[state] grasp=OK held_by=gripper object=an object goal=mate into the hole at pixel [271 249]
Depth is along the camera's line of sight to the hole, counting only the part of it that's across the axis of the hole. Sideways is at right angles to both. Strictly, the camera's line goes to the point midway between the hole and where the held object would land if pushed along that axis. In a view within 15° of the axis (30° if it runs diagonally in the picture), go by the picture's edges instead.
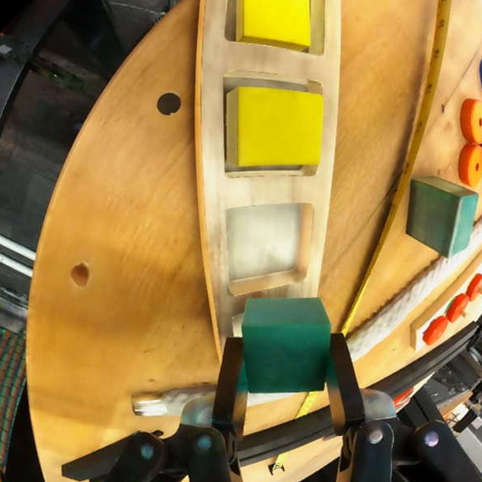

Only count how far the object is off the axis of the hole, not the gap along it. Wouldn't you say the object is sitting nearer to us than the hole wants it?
No
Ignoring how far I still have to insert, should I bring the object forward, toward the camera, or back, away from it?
I should bring it forward.
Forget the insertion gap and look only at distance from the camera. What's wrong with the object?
Too far from the camera.
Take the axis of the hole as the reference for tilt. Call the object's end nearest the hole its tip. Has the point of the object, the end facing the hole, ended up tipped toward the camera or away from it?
Away from it
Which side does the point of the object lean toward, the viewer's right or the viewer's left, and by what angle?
The viewer's right, 12°
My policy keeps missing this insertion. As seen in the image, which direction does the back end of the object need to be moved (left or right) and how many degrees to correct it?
Right, 12 degrees
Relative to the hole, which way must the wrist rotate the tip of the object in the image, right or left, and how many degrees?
Left, 12 degrees
